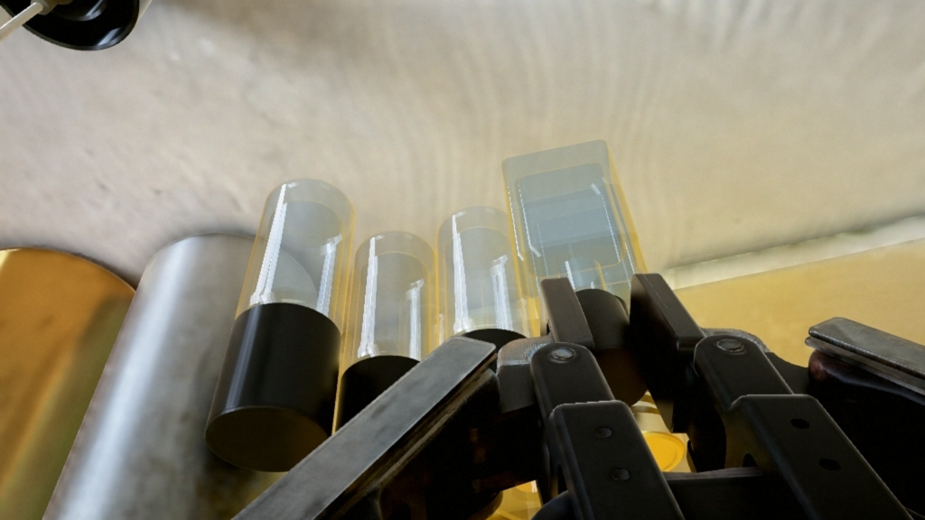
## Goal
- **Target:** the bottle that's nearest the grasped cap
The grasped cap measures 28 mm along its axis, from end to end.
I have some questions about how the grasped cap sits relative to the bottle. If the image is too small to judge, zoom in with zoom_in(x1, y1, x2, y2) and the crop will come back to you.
zoom_in(460, 220, 700, 460)
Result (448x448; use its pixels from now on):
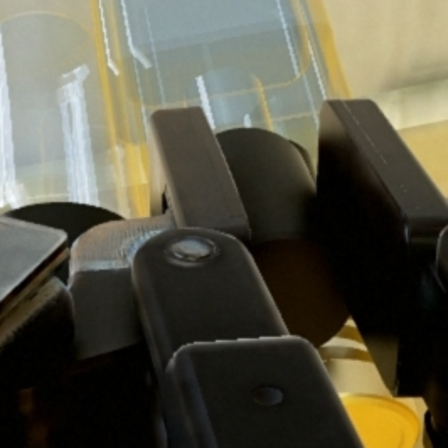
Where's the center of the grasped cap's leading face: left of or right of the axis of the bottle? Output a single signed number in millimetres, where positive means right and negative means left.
-0.3
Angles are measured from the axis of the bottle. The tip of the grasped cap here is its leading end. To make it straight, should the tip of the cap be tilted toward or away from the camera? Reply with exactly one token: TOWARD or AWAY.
TOWARD
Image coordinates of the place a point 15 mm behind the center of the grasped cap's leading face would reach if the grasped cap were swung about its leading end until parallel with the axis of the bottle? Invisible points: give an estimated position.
(260, 269)
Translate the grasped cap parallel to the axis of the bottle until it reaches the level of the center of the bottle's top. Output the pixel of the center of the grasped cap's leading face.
(230, 140)
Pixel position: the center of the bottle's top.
(235, 150)
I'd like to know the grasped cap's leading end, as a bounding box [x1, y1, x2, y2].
[174, 127, 307, 241]
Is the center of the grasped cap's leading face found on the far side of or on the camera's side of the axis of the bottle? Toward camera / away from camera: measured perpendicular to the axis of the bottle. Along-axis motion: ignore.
camera's side
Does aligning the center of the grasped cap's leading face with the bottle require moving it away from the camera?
yes
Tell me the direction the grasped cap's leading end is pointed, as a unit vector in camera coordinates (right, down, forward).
[-0.02, -0.45, 0.89]
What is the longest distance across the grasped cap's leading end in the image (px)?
135
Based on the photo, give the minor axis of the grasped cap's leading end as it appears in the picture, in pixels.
111
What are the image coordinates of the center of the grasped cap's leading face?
(241, 185)
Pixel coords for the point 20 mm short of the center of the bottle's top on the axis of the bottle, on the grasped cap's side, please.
(259, 257)
